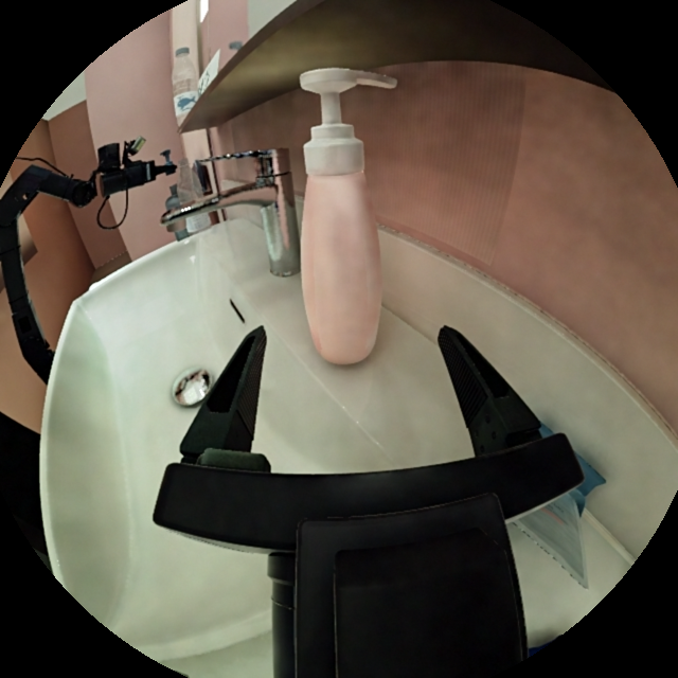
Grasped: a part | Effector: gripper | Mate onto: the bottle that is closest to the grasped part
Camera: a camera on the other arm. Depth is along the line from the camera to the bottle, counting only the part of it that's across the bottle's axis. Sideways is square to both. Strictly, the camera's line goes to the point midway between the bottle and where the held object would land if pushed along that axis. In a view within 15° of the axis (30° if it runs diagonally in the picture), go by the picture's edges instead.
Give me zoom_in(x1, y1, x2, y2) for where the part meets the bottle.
zoom_in(100, 130, 210, 240)
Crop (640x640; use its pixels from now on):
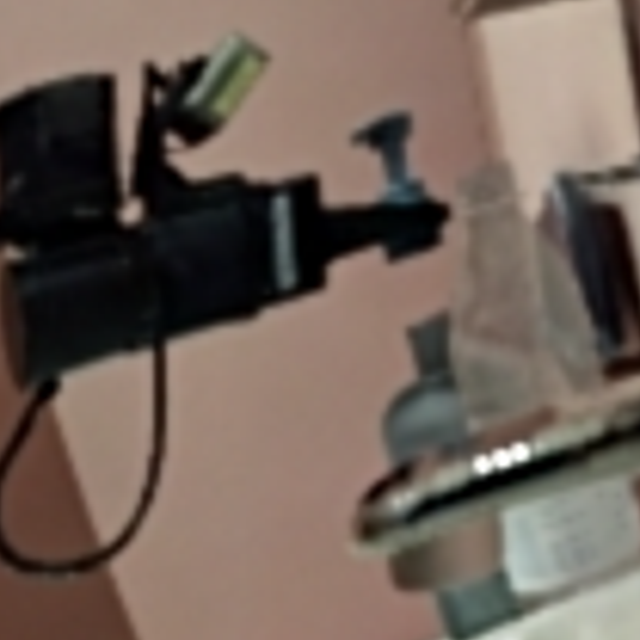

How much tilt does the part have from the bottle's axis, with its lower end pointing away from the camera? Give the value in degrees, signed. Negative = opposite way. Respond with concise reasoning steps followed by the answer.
If it were straight, the part would be seen about 88° from end-on
It's seen about 88° from end-on
Its tail end leans 88 - 88 = 0°
So: 0
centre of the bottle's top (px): (427, 318)
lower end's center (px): (415, 255)
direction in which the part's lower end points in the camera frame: [0.03, 0.70, 0.71]

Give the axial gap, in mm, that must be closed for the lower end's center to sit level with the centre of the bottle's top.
Unclear from this far: probably 0 to 42 mm. A closer look would help.
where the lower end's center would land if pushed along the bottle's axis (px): (431, 317)
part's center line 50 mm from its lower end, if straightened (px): (394, 158)
